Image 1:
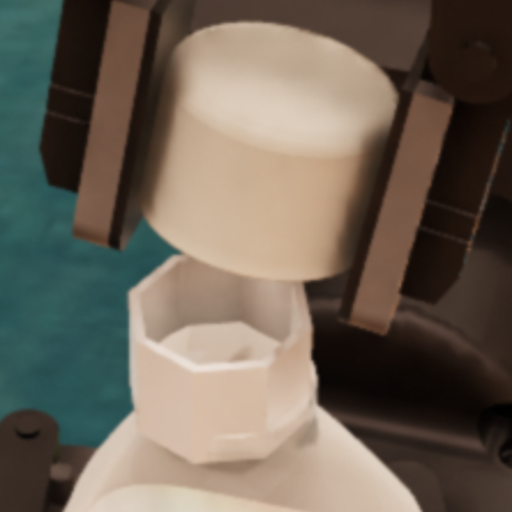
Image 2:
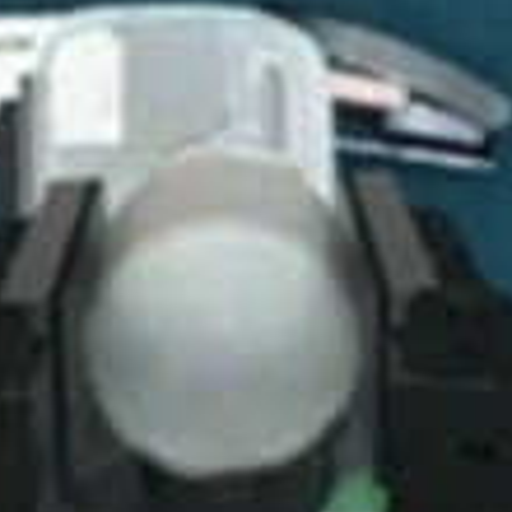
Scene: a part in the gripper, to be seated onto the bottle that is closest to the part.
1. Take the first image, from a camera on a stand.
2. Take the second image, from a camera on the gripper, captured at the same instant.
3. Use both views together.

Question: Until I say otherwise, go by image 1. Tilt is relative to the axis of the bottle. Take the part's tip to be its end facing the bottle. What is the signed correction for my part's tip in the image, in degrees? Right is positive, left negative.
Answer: 10°
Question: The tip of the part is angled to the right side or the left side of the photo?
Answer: It is angled to the left side.
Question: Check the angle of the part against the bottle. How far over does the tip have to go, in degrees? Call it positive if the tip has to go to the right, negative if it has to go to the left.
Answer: +10°
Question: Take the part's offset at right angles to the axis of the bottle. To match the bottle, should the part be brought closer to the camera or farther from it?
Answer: Farther
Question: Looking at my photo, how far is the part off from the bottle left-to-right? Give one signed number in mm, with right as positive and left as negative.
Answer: +4 mm
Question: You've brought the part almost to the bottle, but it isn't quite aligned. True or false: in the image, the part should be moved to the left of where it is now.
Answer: True
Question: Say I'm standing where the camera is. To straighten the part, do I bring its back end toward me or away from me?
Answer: Toward
